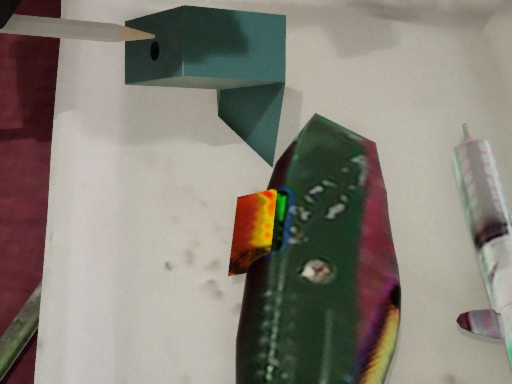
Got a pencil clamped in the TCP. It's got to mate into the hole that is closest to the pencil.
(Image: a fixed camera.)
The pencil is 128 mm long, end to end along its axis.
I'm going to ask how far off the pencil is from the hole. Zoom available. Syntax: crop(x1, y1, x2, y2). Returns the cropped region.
crop(70, 0, 180, 110)
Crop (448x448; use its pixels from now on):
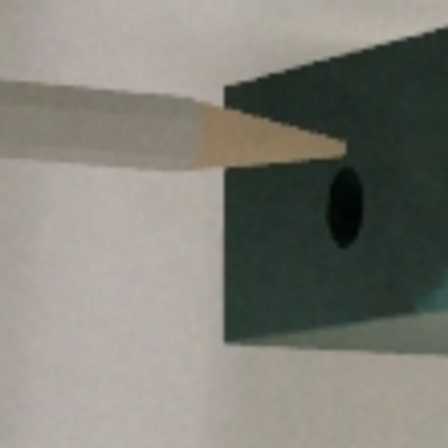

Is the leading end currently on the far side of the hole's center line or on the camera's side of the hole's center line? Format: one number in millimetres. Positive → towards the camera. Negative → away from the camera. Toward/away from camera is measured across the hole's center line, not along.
4.0

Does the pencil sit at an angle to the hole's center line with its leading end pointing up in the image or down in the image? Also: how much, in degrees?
0.4 degrees down

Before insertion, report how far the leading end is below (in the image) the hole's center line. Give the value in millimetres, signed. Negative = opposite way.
-4.8

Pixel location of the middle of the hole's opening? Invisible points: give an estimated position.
(345, 207)

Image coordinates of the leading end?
(342, 149)

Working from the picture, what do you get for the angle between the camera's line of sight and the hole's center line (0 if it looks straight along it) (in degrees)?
63.8

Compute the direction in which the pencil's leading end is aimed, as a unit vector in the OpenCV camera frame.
[0.85, 0.00, 0.52]

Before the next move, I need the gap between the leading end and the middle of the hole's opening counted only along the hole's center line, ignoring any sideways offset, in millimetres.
2.5

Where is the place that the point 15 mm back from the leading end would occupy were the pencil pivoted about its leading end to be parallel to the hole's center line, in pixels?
(176, 135)

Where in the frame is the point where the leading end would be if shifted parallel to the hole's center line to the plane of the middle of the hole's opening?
(370, 151)
